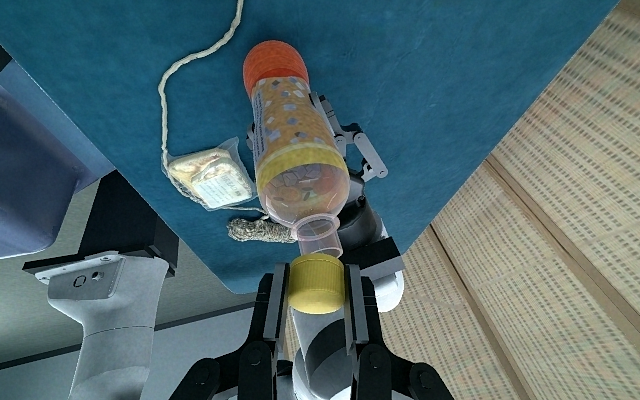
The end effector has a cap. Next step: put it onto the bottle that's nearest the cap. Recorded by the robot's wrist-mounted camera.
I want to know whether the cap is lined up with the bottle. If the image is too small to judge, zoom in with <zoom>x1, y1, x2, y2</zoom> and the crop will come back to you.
<zoom>260, 250, 360, 350</zoom>
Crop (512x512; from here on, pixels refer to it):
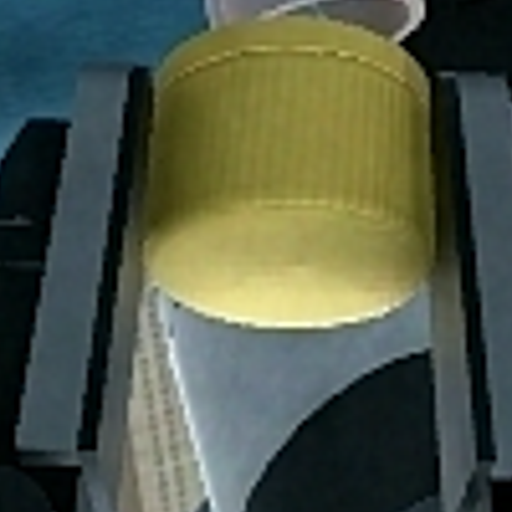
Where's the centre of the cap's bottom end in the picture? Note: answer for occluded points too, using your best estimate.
(292, 94)
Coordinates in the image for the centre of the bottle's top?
(322, 36)
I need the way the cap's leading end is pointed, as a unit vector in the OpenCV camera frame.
[0.02, -0.69, 0.72]
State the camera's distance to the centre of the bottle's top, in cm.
15.1 cm
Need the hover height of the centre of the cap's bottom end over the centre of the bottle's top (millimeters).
7 mm
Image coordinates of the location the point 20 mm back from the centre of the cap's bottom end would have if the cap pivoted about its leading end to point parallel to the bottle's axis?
(338, 278)
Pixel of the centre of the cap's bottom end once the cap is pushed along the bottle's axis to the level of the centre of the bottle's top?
(278, 38)
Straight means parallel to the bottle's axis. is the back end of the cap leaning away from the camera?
no
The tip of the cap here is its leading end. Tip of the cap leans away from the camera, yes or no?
Yes
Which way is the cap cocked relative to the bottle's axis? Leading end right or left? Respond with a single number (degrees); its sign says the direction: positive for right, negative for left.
14
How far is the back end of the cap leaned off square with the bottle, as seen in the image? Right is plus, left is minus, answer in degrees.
-14°
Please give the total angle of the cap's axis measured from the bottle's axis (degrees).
19 degrees
